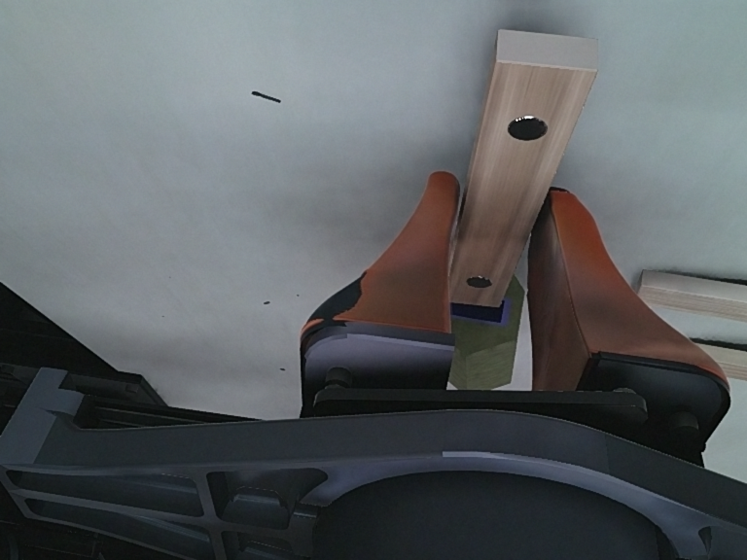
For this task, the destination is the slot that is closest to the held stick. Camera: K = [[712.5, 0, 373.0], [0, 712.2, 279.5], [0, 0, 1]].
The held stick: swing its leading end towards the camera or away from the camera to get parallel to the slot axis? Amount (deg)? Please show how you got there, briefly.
If it were straight, the held stick would be seen about 24° from end-on
It's seen about 24° from end-on
Its rear end leans 24 - 24 = 0°
Answer: 0°
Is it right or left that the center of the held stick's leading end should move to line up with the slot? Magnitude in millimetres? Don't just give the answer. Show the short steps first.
Leading end at (471, 294), slot at (475, 307)
Gap along the axis ≈ 20.4 mm
Pushed straight in, it lands at (472, 318)
Its miss has a component of 3.2 px left
Scale that way ≈ 2.96 px/mm
Offset = 3.2 / 2.96 = 1.1 mm
Answer: 1.1 mm right
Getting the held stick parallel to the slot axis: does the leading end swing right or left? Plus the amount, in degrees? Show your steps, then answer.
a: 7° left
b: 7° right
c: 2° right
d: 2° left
Leading end at (471, 294)
50 mm back along its center line: (495, 216)
If it were straight, that would be at (470, 214)
The difference has a component of 24.9 px right
At about 4.04 px/mm, that's 24.9 / 4.04 = 6.2 mm
Its rear end leans asin(6.2 / 50) = 7° that way, so its leading end points left
Answer: b
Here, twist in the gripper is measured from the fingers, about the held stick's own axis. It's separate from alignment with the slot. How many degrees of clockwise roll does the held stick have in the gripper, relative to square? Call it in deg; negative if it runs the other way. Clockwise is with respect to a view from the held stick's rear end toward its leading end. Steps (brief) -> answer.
Across its leading end, its midline runs from (443, 291) to (500, 297)
Square in the fingers, that would run from (443, 290) to (500, 297)
So it's rolled about 1° counterclockwise
Answer: -1
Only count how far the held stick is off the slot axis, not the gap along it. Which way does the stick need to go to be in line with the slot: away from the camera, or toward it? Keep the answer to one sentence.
It needs to go away from the camera.
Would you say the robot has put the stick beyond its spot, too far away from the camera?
No
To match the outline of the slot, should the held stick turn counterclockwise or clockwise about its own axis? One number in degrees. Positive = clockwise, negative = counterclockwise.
6
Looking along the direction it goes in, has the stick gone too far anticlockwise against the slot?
Yes
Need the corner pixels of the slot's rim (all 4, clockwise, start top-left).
(450, 291), (504, 300), (500, 323), (446, 314)
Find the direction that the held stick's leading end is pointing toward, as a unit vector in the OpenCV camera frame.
[0.01, 0.41, 0.91]
